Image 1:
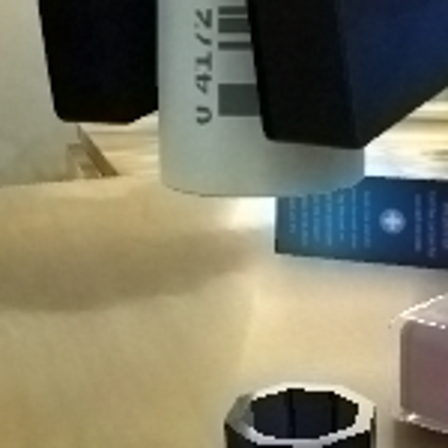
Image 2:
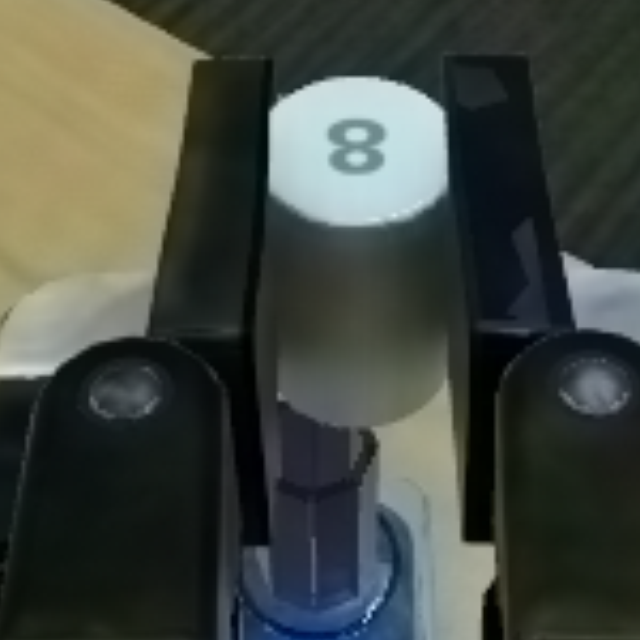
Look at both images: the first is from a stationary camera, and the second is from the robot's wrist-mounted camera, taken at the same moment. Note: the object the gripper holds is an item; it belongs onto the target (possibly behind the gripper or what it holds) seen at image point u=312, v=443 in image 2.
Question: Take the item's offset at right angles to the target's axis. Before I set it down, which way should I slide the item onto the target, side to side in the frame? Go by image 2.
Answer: Left
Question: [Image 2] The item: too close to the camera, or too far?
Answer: Too close
